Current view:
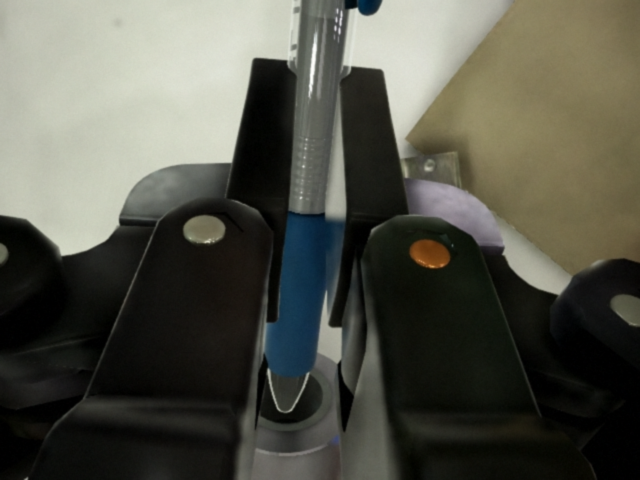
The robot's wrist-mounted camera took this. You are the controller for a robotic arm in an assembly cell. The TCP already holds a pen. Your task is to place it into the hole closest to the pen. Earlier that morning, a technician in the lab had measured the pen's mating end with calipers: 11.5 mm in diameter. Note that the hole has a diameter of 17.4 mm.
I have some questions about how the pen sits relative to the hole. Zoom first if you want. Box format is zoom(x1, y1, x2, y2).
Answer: zoom(170, 230, 420, 480)
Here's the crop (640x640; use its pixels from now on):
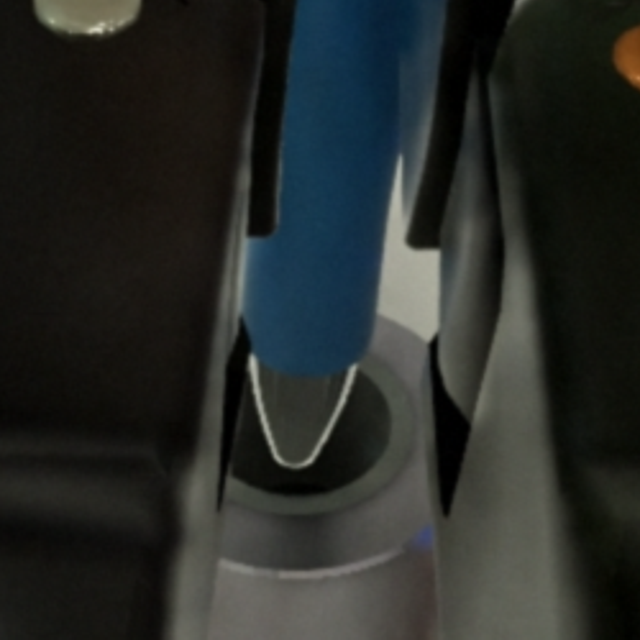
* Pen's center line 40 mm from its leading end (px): (332, 93)
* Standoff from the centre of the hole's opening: 0.4 mm
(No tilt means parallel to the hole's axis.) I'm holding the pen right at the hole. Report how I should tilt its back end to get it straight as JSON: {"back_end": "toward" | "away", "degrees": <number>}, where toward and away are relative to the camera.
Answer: {"back_end": "away", "degrees": 2}
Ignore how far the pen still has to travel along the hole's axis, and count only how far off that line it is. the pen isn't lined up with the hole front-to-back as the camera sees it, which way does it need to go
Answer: back, away from the camera
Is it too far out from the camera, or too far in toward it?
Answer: Too far in toward the camera, 4.0 mm.
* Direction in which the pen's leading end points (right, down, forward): [-0.11, 0.83, 0.55]
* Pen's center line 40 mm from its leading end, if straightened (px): (303, 82)
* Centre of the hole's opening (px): (298, 420)
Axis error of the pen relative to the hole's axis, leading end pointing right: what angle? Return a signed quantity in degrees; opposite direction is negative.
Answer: -3
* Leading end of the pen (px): (294, 450)
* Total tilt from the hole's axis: 4°
